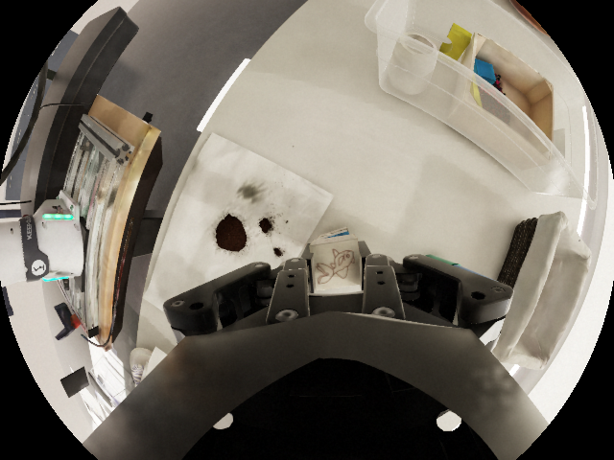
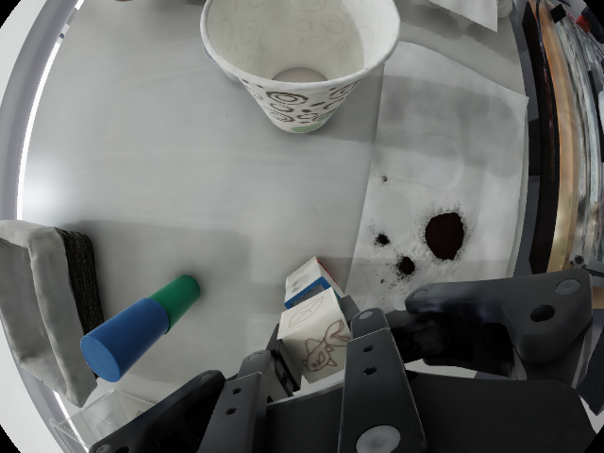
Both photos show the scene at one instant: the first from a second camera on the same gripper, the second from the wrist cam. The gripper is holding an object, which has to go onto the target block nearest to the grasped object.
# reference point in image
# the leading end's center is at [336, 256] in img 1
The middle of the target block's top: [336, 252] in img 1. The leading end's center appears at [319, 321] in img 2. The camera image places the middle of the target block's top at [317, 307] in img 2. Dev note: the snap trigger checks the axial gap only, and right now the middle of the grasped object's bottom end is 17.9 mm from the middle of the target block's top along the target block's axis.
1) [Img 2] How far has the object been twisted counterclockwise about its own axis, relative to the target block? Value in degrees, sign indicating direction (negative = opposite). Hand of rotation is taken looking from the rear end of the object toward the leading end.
-8
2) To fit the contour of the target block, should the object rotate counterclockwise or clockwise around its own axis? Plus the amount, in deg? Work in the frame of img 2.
counterclockwise, 8°
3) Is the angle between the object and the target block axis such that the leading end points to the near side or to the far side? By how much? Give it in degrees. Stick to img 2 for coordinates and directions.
far side, 1°
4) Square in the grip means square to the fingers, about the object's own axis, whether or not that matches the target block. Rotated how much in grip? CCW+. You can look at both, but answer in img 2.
+6°
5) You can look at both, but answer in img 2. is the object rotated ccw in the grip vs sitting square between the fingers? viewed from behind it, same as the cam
yes
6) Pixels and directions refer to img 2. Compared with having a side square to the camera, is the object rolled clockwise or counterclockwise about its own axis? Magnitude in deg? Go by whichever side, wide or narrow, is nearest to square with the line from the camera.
counterclockwise, 21°
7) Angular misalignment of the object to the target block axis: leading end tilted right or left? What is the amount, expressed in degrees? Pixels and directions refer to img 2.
right, 1°
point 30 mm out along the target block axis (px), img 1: [336, 259]
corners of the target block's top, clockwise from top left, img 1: [314, 241], [348, 230], [358, 263], [324, 273]
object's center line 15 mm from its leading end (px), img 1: [336, 260]
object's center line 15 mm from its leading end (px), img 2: [321, 334]
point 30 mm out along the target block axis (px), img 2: [321, 331]
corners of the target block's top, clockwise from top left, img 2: [282, 304], [322, 275], [351, 310], [312, 336]
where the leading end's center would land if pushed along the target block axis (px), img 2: [317, 307]
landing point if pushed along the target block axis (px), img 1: [336, 252]
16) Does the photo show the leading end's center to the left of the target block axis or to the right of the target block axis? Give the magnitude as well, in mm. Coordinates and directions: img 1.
0 mm
